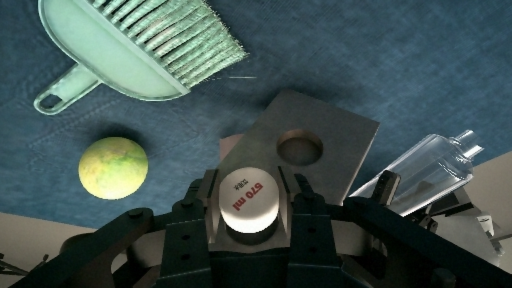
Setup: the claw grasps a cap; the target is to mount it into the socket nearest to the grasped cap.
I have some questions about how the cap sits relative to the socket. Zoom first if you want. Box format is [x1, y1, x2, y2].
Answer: [160, 140, 290, 270]
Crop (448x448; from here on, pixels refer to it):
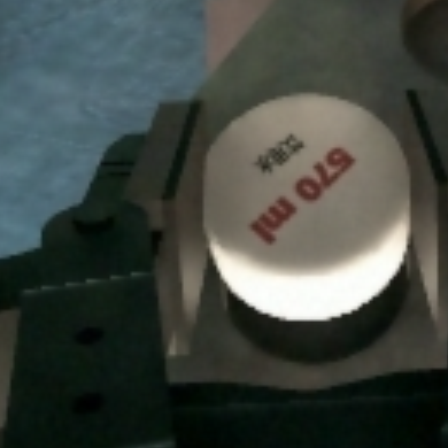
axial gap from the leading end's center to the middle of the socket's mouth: 30.3 mm
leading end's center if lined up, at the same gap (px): (302, 196)
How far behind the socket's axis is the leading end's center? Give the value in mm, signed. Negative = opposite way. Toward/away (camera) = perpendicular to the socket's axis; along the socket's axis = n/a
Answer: -6.0
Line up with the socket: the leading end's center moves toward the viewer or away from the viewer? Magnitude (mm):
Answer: 6.0 mm away
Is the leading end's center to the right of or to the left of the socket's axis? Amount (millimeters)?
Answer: 0.3 mm right
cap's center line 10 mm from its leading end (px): (305, 200)
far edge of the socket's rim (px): (301, 185)
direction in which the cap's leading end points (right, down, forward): [0.05, 0.61, 0.79]
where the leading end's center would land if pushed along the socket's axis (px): (321, 298)
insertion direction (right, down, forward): [0.05, 0.61, 0.79]
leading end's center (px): (309, 228)
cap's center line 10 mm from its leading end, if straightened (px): (305, 200)
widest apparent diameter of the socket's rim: 191 px
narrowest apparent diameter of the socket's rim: 178 px
